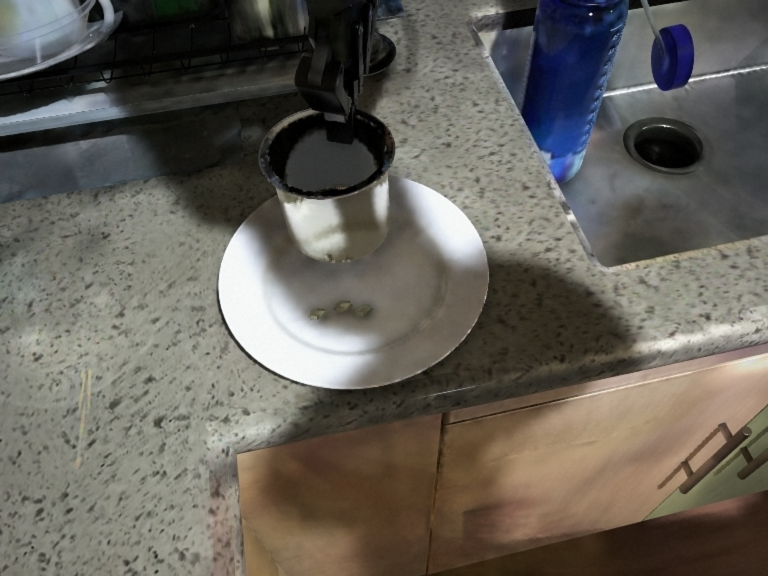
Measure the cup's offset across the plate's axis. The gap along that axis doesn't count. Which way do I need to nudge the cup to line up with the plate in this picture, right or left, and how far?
Right, 5 mm

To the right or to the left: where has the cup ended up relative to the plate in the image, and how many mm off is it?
To the left, 5 mm

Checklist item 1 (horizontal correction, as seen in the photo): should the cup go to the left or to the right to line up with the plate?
Right

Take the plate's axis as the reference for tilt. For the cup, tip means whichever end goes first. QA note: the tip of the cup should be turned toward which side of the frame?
Left

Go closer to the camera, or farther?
Closer.

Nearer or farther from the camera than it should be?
farther

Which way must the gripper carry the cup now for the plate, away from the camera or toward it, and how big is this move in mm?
Toward the camera, 33 mm.
